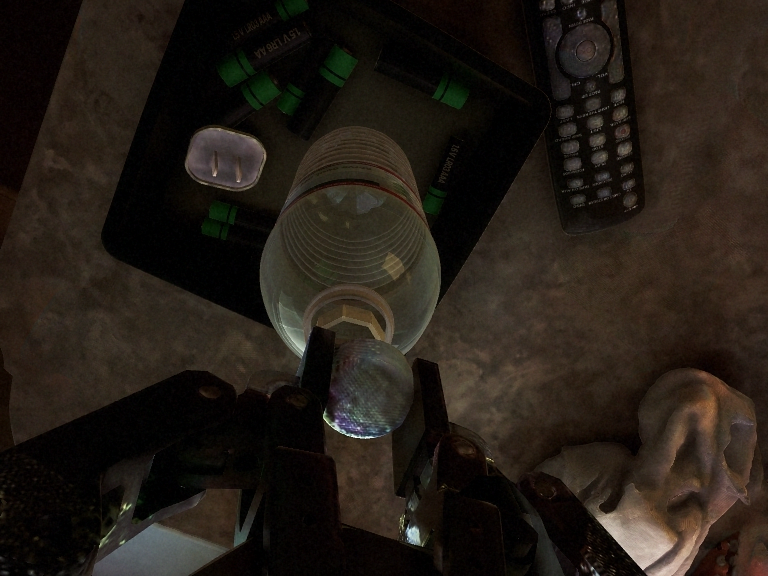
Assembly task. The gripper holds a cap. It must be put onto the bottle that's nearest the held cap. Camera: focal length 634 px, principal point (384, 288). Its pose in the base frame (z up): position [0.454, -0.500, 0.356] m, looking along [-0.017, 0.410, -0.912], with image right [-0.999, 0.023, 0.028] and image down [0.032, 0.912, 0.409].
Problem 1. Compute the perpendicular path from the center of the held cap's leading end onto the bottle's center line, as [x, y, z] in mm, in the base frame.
[4.9, -6.8, 0.0]
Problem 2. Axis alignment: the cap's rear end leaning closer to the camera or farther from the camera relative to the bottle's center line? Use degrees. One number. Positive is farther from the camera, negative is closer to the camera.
0.4
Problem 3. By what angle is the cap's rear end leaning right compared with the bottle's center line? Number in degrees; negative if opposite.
-1.2
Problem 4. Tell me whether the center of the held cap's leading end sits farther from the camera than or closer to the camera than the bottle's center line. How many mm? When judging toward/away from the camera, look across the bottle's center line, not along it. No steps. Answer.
7 mm farther
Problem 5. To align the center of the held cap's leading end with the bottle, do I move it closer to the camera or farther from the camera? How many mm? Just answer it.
7 mm closer
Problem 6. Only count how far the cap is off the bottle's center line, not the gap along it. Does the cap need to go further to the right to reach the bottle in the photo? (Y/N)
N
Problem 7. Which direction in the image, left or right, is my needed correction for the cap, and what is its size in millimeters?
Left, 5 mm
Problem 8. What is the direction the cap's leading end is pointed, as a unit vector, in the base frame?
[-0.02, -0.01, -1.00]
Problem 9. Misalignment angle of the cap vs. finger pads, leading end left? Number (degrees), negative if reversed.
0.2
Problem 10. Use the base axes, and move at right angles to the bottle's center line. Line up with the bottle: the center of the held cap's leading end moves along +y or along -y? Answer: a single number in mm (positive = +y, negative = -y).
-7
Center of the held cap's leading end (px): (365, 379)
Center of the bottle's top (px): (347, 349)
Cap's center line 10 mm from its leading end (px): (364, 399)
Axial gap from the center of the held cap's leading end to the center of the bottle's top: 5 mm
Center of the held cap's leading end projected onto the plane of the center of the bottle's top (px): (365, 369)
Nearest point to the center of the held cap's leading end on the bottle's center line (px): (347, 358)
